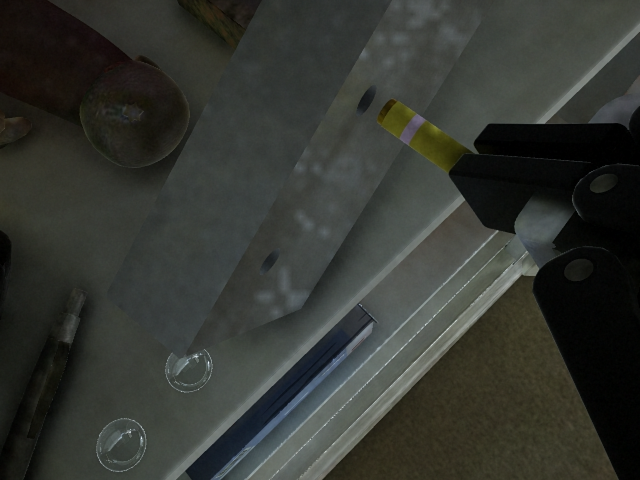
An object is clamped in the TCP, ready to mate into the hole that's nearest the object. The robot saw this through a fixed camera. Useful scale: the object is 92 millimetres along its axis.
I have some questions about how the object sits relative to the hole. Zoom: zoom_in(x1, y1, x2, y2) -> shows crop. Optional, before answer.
zoom_in(300, 30, 480, 210)
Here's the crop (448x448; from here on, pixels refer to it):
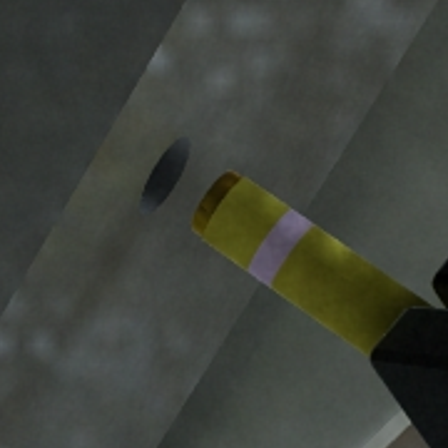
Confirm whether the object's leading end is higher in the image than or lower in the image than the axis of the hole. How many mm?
0.3 mm higher
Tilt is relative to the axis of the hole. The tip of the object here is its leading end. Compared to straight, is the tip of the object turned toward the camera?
Yes
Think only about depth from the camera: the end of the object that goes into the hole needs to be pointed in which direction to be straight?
Away from the camera
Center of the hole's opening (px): (165, 176)
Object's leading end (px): (209, 198)
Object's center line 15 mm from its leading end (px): (321, 277)
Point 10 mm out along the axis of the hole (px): (240, 221)
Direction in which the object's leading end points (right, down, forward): [-0.78, -0.60, 0.17]
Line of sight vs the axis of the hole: 71 degrees
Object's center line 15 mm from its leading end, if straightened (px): (325, 268)
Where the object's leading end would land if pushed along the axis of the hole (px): (167, 173)
